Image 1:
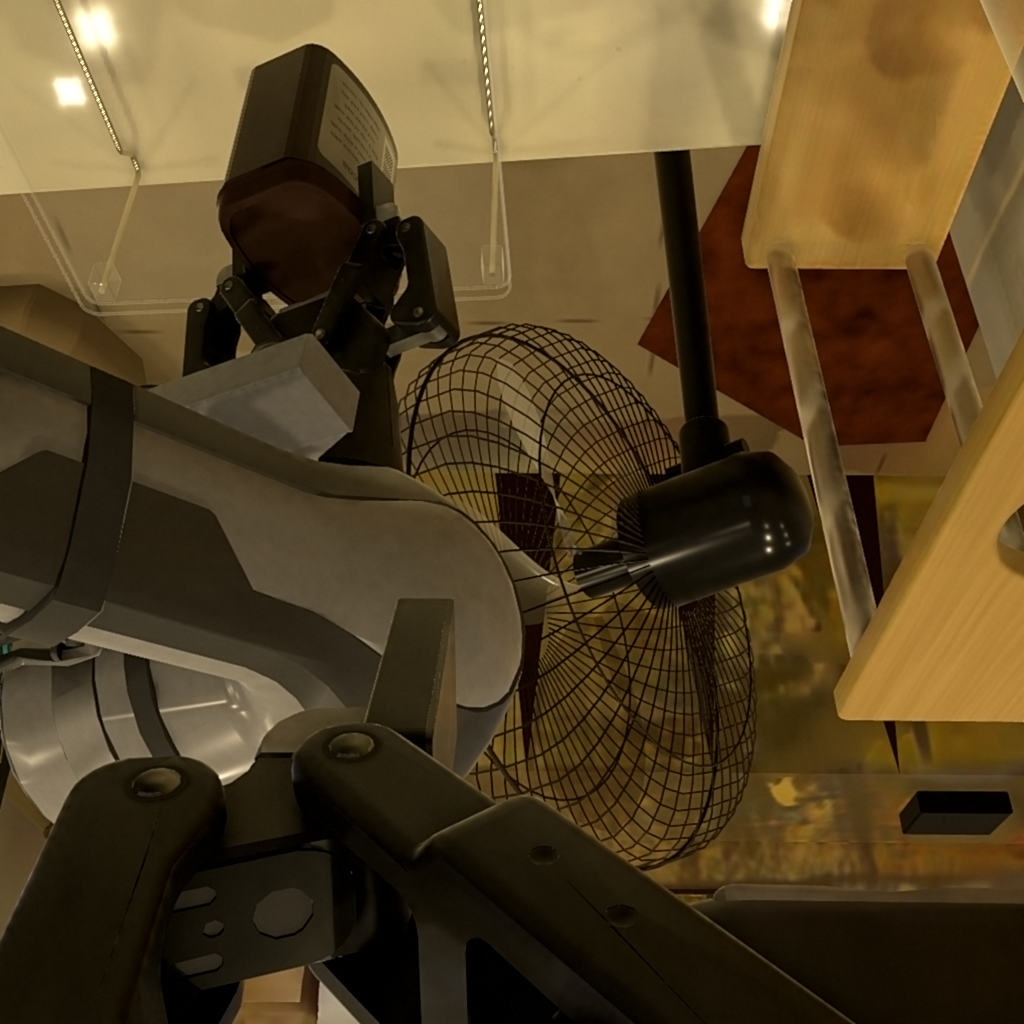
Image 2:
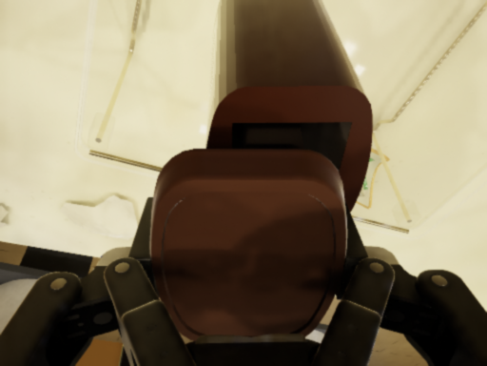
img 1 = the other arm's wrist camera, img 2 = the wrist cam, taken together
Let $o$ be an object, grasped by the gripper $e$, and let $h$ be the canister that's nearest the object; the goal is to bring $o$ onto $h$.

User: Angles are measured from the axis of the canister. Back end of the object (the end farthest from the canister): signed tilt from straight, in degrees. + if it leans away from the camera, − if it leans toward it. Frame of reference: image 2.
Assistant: -6°
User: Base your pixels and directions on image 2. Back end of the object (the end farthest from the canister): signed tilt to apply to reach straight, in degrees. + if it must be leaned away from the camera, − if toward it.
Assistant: 6°
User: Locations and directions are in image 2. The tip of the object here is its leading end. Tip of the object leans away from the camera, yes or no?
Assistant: Yes
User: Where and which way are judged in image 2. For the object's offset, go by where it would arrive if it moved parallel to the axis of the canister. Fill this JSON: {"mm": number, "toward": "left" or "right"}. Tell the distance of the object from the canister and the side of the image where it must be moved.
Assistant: {"mm": 17, "toward": "right"}
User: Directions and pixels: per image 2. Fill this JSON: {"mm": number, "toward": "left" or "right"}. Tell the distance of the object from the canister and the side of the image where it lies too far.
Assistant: {"mm": 17, "toward": "left"}
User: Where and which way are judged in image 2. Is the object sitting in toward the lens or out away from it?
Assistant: out
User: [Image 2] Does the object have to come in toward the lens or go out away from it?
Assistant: in
